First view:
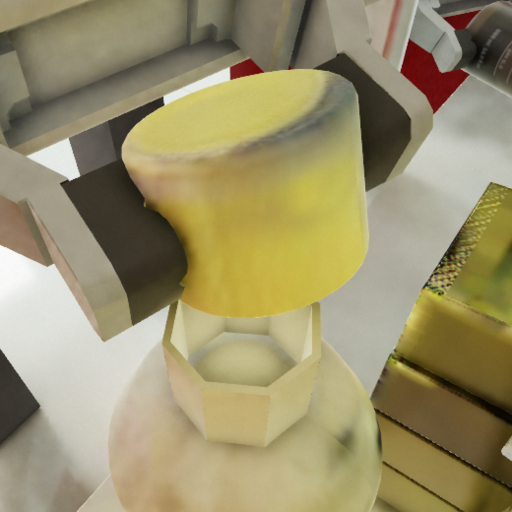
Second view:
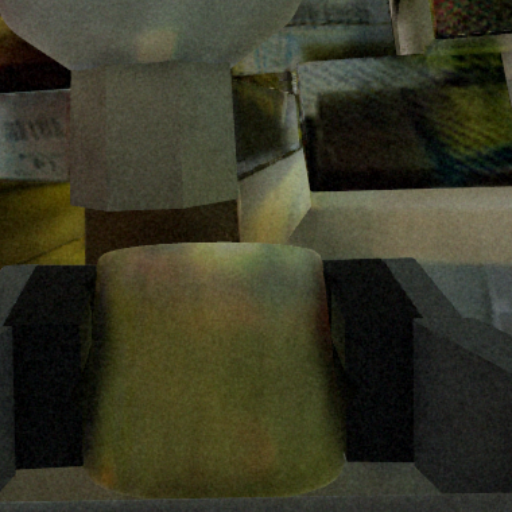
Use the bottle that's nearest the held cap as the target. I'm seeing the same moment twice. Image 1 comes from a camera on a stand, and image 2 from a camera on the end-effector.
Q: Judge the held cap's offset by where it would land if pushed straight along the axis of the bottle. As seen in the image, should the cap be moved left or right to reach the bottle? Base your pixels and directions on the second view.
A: Left

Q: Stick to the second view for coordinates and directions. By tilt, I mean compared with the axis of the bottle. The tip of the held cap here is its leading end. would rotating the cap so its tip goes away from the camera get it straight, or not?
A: no

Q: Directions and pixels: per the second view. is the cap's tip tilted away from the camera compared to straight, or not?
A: yes

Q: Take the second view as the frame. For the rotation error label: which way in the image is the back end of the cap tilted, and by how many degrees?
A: Left, 2°

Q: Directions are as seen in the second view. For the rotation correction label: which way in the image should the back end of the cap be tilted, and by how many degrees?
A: Right, 2°

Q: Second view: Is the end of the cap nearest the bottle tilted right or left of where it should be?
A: right

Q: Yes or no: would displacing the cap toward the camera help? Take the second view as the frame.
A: No

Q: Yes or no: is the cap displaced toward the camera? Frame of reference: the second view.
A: Yes
